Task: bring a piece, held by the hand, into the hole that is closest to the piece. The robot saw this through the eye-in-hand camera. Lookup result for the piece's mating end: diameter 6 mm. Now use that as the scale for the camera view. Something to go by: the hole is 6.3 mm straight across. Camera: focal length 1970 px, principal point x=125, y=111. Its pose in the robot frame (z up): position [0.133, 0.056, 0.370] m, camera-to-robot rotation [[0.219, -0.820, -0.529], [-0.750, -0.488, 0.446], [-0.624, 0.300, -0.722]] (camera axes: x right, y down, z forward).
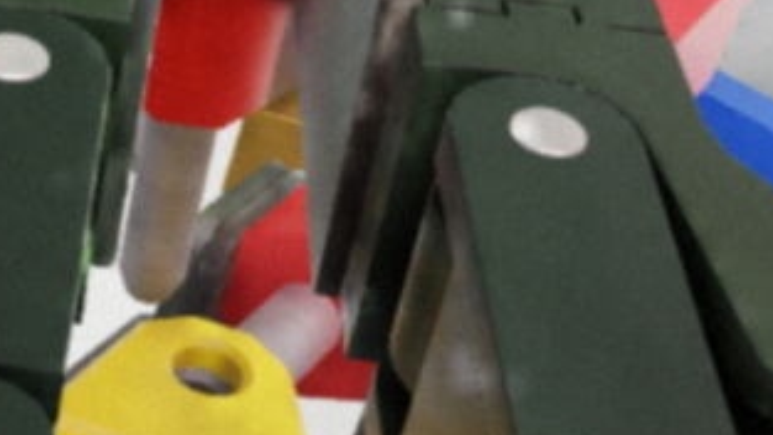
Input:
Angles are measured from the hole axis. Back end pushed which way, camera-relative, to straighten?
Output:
Away from the camera.
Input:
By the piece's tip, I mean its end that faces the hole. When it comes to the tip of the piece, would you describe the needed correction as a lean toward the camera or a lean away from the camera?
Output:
Toward
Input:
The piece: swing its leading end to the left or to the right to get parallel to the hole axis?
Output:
left
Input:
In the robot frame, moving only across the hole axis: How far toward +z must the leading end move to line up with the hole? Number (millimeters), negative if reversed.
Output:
2
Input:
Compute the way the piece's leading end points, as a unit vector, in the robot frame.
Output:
[-0.97, 0.06, -0.22]
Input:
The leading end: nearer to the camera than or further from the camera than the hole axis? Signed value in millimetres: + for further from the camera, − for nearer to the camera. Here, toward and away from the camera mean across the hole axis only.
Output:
5
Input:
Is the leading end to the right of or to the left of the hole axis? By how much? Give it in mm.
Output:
left, 7 mm
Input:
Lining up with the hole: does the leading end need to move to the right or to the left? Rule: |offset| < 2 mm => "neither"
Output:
right
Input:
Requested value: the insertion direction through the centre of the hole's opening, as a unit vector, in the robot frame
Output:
[-1.00, 0.00, 0.02]
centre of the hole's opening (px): x=208, y=367
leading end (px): x=148, y=284
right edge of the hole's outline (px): x=244, y=379
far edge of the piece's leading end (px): x=155, y=263
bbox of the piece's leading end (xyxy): [118, 261, 178, 308]
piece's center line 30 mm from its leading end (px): x=199, y=38
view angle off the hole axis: 53°
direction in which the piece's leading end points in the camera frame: [-0.12, 0.70, 0.70]
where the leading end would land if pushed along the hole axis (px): x=142, y=306
